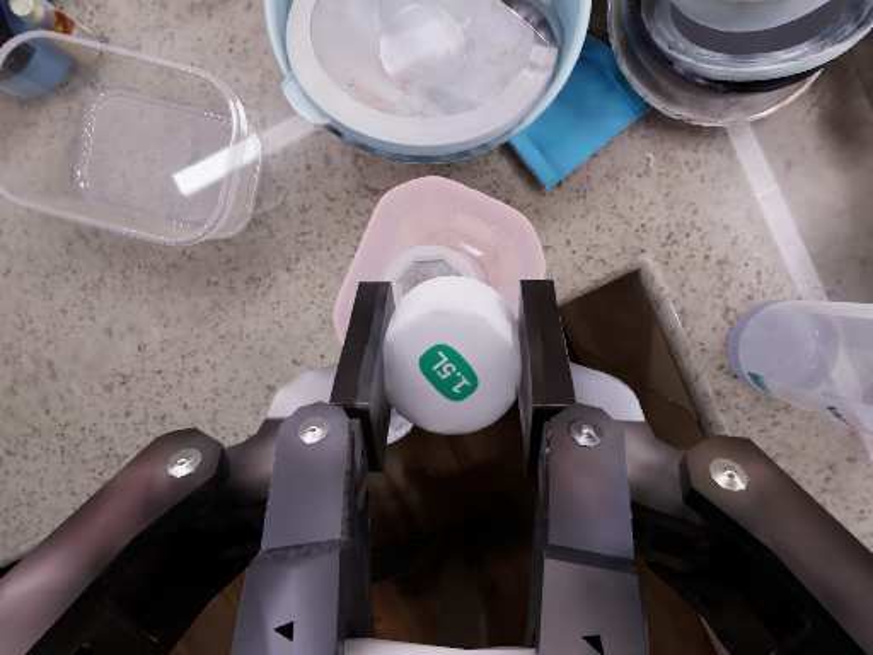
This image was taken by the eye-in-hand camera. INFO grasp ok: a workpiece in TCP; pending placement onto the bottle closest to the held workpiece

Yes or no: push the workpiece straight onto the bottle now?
No. Tilt the workpiece's back end 13° up in the image, pivoting on its leading end. Shift the workpiece 7.2 mm left and 9.4 mm up in the image. Then guide it straight on.
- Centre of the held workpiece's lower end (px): (453, 338)
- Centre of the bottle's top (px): (431, 295)
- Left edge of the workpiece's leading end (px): (389, 337)
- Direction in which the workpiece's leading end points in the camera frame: [0.07, -0.32, 0.94]
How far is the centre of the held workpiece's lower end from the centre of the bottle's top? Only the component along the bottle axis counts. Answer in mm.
Hard to tell when looking along the axis: about 24 to 40 mm. A side view would settle it.
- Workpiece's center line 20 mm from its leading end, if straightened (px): (452, 349)
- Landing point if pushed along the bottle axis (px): (455, 327)
